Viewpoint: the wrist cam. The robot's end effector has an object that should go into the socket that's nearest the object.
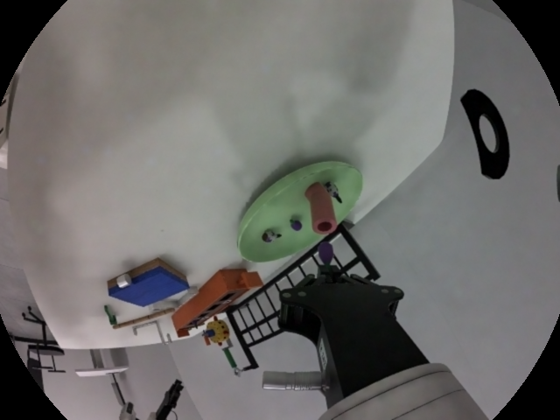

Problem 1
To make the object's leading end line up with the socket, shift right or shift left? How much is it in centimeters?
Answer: right, 0.21 cm
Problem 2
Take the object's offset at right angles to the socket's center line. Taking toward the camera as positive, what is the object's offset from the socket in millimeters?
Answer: 5.4 mm
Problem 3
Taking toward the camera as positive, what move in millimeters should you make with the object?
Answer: -5.4 mm
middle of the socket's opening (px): (324, 226)
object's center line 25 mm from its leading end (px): (327, 265)
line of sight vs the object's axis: 55°
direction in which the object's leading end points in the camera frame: [0.04, -0.71, 0.70]
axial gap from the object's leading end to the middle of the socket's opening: 2.80 cm
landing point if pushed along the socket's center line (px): (322, 224)
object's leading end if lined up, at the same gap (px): (327, 247)
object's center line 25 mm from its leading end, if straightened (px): (327, 265)
